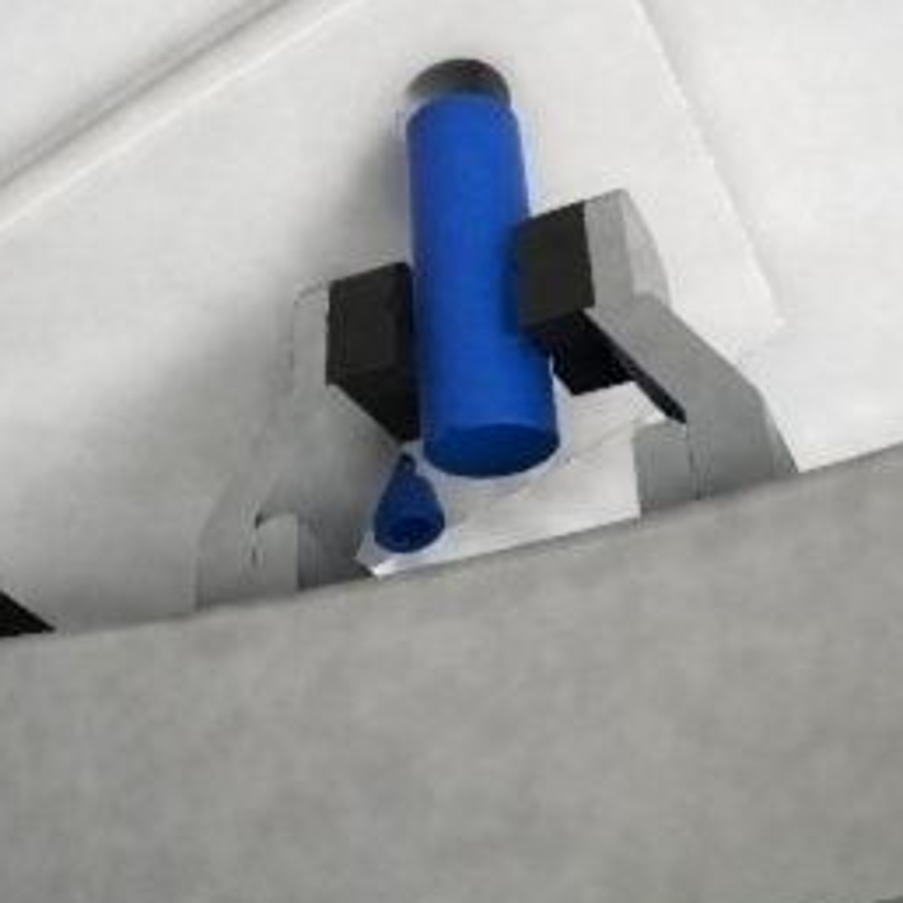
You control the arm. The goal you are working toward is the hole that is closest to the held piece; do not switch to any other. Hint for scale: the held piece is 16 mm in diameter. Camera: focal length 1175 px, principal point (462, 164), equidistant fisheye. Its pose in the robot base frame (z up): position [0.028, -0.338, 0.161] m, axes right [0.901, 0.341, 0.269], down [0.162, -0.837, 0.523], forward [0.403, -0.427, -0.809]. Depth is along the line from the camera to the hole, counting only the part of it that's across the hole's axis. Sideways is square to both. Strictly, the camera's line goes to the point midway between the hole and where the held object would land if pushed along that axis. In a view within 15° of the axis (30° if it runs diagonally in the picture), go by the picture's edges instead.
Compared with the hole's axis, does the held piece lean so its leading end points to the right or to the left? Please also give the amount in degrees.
right, 17 degrees
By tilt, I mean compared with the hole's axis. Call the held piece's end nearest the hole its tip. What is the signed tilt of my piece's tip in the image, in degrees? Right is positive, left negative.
17°
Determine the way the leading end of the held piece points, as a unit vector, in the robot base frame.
[0.06, 0.36, -0.93]
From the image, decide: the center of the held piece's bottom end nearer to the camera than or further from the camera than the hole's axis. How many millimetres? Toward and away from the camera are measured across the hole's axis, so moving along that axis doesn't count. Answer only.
nearer, 0.5 mm
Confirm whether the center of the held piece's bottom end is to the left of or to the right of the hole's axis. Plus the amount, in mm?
left, 0.3 mm
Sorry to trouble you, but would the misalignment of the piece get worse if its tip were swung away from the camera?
No
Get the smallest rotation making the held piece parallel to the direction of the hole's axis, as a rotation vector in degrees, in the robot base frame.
[-21, 4, 0]
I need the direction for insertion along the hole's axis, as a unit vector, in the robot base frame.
[0.00, 0.00, -1.00]
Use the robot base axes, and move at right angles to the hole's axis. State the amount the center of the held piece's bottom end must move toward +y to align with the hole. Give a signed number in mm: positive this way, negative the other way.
-0.2
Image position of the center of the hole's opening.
(454, 111)
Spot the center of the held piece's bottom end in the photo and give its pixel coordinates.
(462, 130)
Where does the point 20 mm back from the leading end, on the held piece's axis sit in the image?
(472, 247)
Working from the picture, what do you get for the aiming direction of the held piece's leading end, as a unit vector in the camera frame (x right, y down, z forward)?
[-0.07, -0.78, 0.63]
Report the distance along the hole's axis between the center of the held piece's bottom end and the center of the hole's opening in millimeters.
5.8 mm
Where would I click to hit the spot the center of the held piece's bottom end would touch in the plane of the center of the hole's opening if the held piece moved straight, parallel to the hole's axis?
(451, 110)
